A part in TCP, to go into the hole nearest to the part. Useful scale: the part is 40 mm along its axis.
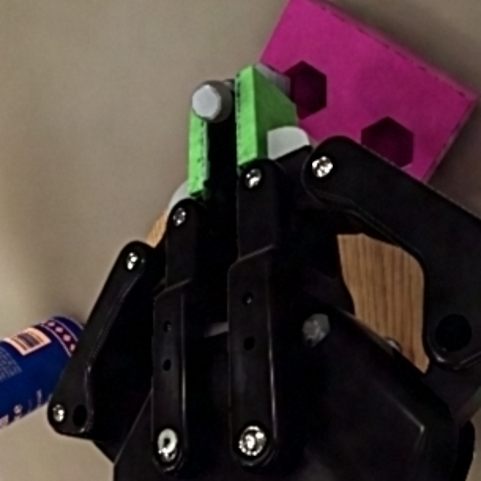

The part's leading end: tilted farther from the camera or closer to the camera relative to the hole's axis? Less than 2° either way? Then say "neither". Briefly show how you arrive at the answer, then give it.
Leading end at (265, 94)
30 mm back along its center line: (223, 100)
If it were straight, that would be at (217, 100)
The difference has a component of 5.8 px closer to the camera
At about 2.9 px/mm, that's 5.8 / 2.9 = 2.0 mm
Its rear end leans asin(2.0 / 30) = 4° that way, so its leading end points farther from the camera
Final answer: Farther
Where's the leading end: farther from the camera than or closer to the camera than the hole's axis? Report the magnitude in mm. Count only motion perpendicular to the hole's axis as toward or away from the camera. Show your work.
Leading end at (265, 94), hole at (302, 90)
Gap along the axis ≈ 29.7 mm
Pushed straight in, it lands at (302, 89)
Its miss has a component of 0.0 px farther from the camera
Scale that way ≈ 2.36 px/mm
Offset = 0.0 / 2.36 = 0.0 mm
Final answer: 0.0 mm
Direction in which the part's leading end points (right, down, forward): [0.46, -0.11, 0.88]
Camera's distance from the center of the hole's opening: 21.0 cm
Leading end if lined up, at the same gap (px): (266, 94)
